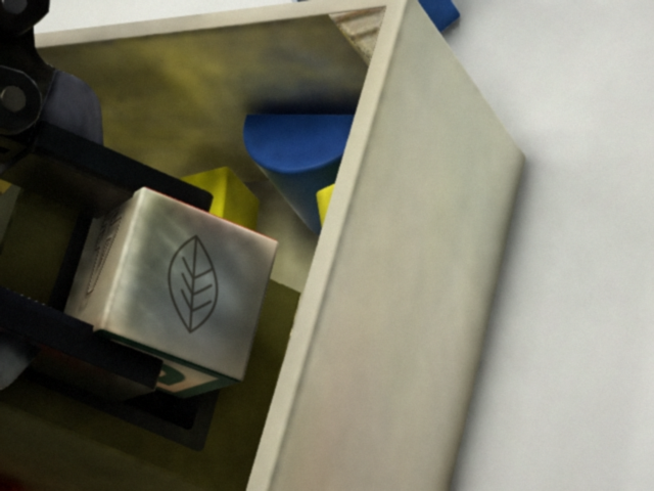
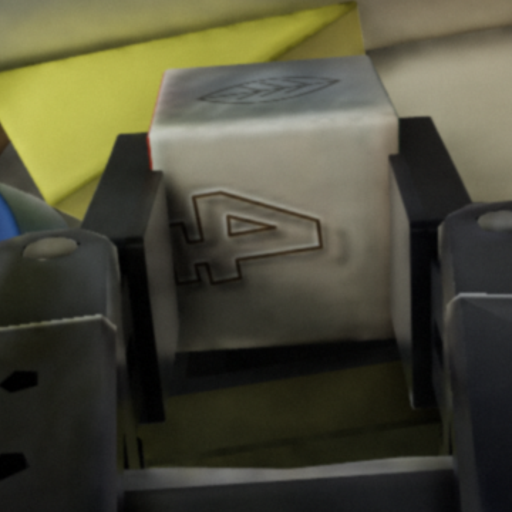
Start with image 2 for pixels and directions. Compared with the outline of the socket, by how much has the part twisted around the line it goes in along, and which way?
Anticlockwise, 4°.
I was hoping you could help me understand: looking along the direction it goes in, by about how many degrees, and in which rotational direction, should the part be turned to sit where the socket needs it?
4° clockwise
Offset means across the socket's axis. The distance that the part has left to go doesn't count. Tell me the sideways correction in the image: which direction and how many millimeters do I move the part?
Right, 3 mm
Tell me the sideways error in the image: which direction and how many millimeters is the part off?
Left, 3 mm
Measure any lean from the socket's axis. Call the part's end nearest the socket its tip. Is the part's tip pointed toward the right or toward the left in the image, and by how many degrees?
Toward the left, 9°
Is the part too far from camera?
No
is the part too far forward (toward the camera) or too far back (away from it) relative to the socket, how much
too far forward, 2 mm
